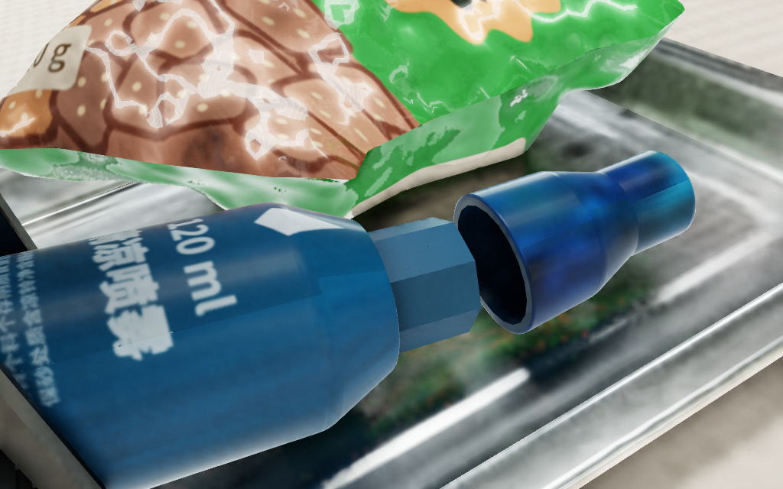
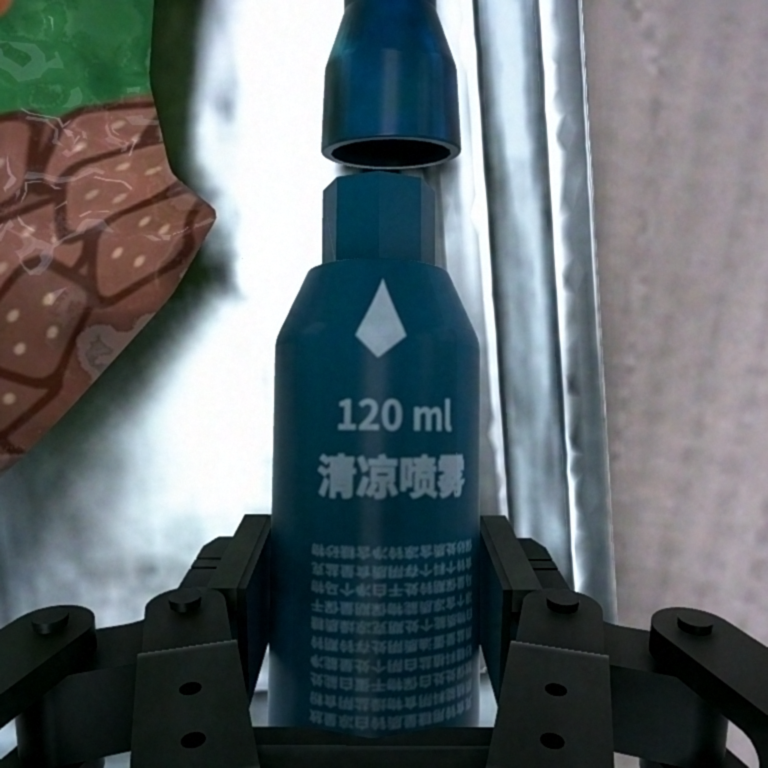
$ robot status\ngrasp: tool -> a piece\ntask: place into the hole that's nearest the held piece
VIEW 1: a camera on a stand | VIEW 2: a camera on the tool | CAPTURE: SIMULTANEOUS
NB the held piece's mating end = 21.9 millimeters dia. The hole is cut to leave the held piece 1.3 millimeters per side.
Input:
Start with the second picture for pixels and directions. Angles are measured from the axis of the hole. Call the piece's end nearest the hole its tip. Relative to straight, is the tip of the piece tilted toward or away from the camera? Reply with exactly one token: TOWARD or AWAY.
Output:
AWAY
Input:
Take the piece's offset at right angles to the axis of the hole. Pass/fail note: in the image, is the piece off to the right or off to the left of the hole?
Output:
Off to the left
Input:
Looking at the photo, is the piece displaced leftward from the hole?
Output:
Yes
